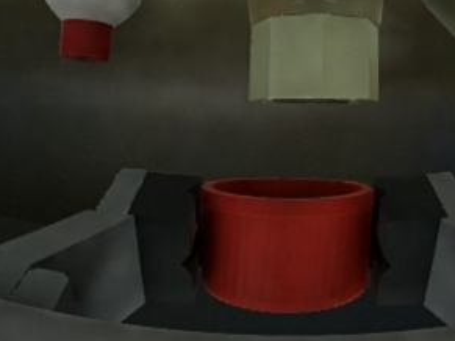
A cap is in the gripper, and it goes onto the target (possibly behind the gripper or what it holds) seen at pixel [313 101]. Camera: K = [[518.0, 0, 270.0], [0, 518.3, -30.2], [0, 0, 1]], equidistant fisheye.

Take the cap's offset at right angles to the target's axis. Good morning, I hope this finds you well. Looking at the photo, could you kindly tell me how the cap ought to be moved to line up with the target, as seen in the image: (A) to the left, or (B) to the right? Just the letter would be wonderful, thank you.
B
